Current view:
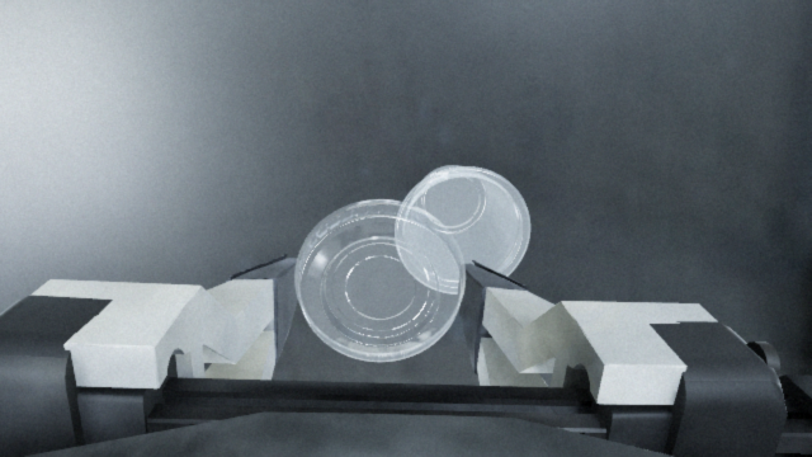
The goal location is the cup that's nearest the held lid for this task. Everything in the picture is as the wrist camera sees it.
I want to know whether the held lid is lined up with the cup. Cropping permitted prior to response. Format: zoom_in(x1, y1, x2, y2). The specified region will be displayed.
zoom_in(200, 10, 640, 450)
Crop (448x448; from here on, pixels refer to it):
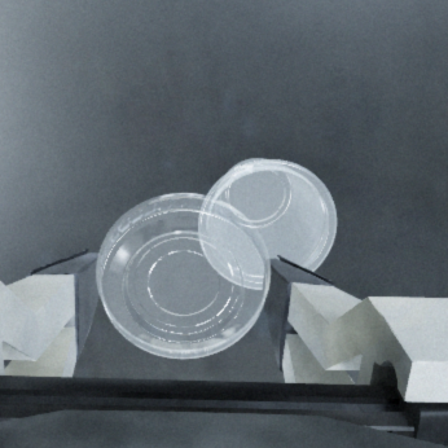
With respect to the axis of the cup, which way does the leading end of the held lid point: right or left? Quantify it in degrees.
0°
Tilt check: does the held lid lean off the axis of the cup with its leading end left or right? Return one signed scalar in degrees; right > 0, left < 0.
0
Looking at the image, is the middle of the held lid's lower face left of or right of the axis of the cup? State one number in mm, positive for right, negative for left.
-26.2
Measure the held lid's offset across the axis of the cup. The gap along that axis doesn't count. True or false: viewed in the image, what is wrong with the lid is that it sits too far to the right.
False
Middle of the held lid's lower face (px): x=183, y=276
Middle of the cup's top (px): x=268, y=228
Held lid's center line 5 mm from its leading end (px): x=183, y=284
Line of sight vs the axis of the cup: 23°
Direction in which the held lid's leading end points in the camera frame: [-0.04, -0.35, 0.94]
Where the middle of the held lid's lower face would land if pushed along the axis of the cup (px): x=184, y=239
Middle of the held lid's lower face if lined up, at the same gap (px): x=280, y=264
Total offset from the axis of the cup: 26.2 mm
